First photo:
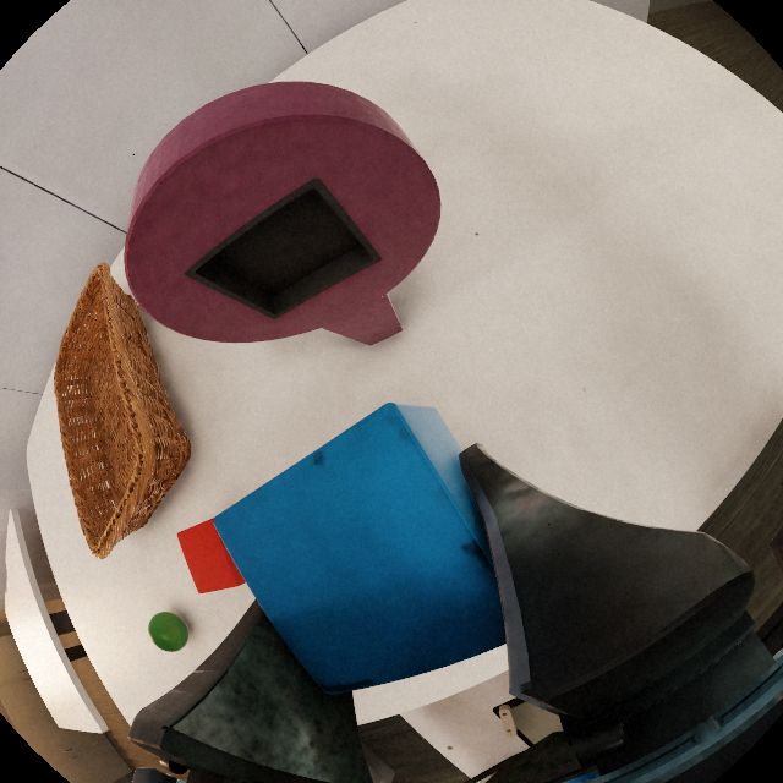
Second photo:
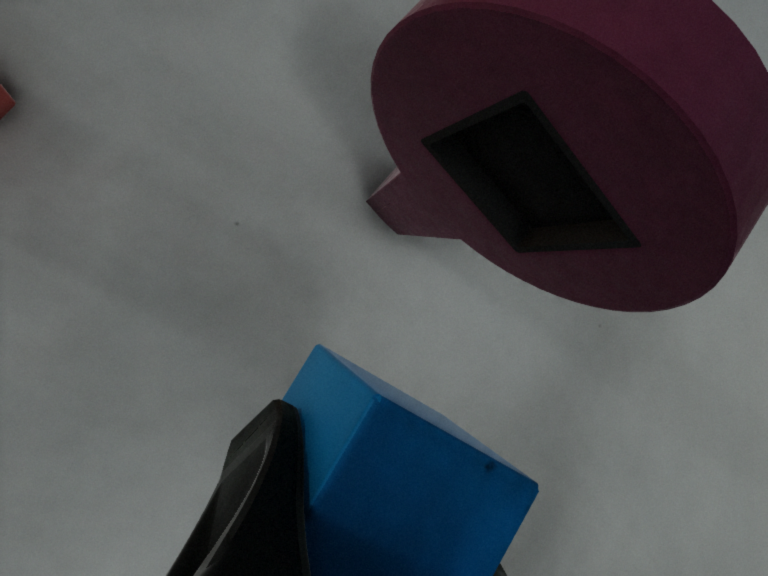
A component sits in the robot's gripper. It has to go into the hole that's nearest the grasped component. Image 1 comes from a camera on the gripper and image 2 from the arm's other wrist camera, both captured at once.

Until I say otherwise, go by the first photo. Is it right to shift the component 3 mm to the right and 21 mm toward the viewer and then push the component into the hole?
Not yet. That move goes the wrong way. Tilt the component's back end 11.8° to the left, pivoting on its leading end. Move the component 3 mm to the right and 21 mm away from the viewer. Then push it straight in.
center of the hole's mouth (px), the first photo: (289, 262)
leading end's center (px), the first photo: (335, 456)
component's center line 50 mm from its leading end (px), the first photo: (437, 616)
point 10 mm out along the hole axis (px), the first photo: (294, 282)
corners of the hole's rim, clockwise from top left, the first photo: (193, 272), (313, 186), (374, 259), (275, 315)
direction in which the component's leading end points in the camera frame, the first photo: [-0.52, -0.83, 0.19]
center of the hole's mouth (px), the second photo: (520, 188)
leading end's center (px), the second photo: (418, 407)
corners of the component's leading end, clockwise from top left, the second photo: (316, 341), (444, 415), (544, 487), (377, 393)
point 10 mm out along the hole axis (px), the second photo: (503, 210)
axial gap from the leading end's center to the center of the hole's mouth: 78 mm
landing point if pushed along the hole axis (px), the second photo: (576, 194)
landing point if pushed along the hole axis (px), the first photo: (273, 228)
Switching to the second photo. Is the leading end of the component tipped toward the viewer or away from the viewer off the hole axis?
toward
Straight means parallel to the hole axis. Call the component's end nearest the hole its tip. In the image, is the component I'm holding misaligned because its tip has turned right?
No
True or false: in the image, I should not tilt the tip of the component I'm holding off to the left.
True
